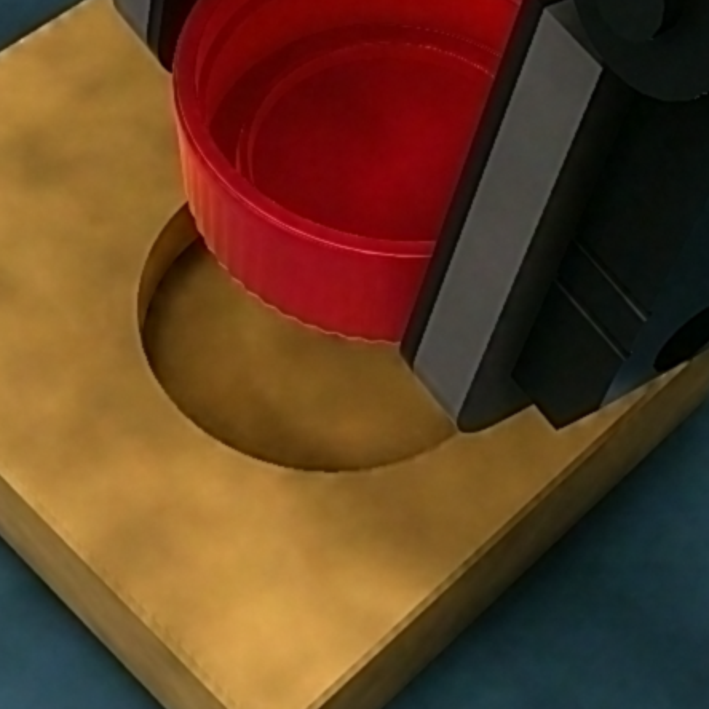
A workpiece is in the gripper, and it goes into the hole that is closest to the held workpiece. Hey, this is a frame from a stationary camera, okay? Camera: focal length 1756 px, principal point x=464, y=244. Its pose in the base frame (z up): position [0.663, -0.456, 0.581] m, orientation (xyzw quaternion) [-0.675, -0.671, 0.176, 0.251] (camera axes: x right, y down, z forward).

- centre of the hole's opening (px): x=330, y=301
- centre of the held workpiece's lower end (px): x=393, y=176
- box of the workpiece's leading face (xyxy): [184, 23, 597, 351]
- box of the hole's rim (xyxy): [137, 151, 519, 471]
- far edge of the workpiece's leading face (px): x=404, y=24
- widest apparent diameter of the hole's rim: 382 px
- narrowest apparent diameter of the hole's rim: 318 px
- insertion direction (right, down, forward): [-0.10, 0.57, 0.81]
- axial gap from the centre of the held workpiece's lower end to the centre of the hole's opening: 30.2 mm
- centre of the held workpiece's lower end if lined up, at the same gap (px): x=345, y=94
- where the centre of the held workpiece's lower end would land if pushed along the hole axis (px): x=371, y=376
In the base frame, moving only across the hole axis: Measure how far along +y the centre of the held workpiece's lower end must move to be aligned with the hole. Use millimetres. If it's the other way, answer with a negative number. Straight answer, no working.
-3.7
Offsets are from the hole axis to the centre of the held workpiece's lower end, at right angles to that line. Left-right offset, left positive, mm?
-4.3 mm
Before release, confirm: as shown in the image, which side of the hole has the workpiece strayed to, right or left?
Right
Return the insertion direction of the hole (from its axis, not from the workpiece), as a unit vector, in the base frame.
[0.00, 0.00, -1.00]
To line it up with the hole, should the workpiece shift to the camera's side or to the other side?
the other side
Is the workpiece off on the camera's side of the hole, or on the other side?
the camera's side
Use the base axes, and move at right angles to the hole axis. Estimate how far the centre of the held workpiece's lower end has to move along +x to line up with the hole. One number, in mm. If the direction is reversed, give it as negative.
-8.1
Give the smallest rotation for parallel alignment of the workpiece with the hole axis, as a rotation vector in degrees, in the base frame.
[0, 1, 0]
